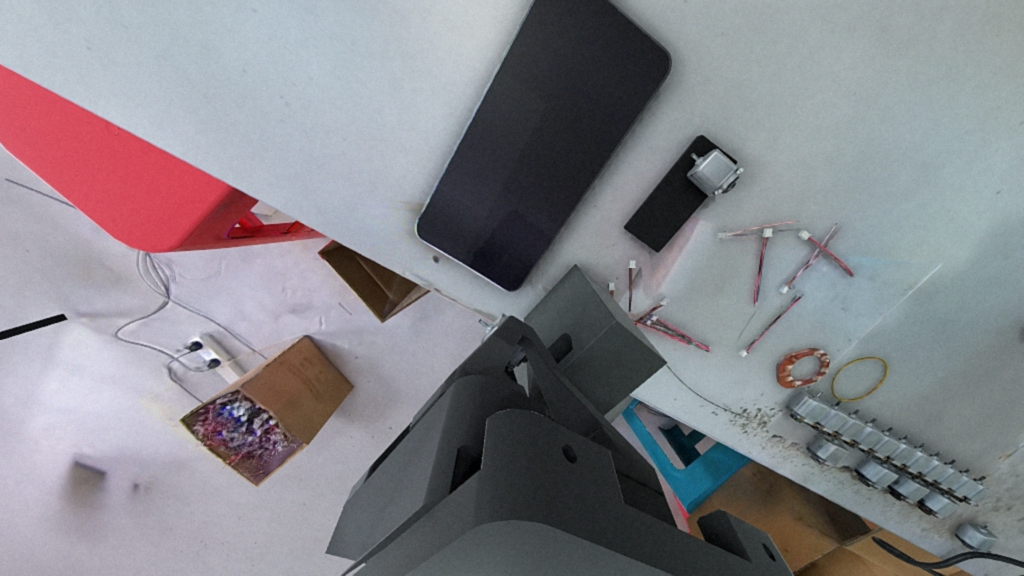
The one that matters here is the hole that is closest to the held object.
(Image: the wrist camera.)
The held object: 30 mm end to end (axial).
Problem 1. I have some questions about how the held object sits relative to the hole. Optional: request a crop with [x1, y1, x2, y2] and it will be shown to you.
[460, 310, 600, 450]
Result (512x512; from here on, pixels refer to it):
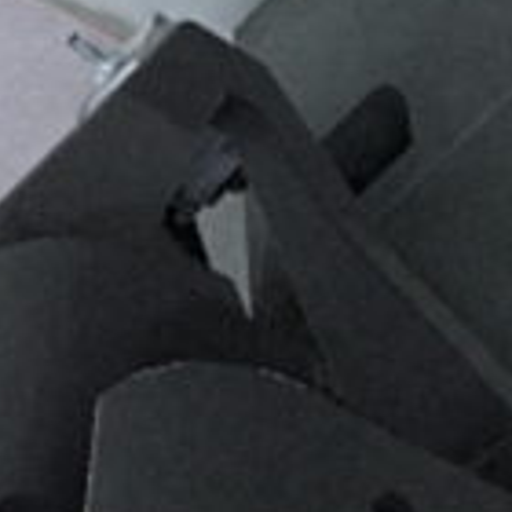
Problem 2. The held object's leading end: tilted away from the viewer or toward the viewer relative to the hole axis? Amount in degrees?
5 degrees toward
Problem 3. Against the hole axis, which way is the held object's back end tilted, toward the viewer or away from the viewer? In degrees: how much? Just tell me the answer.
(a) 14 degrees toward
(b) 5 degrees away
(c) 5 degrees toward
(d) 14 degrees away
b
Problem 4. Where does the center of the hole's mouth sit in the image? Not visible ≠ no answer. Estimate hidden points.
(349, 155)
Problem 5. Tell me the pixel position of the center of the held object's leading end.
(252, 170)
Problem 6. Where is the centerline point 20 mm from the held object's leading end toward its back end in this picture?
(132, 83)
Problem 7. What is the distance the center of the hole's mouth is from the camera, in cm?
15.3 cm
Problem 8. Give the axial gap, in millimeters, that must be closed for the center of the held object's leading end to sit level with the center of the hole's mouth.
10.2 mm
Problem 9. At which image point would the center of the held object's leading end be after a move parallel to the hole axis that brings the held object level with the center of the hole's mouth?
(309, 211)
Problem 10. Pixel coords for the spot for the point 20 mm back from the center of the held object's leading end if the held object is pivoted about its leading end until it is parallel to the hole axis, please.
(136, 84)
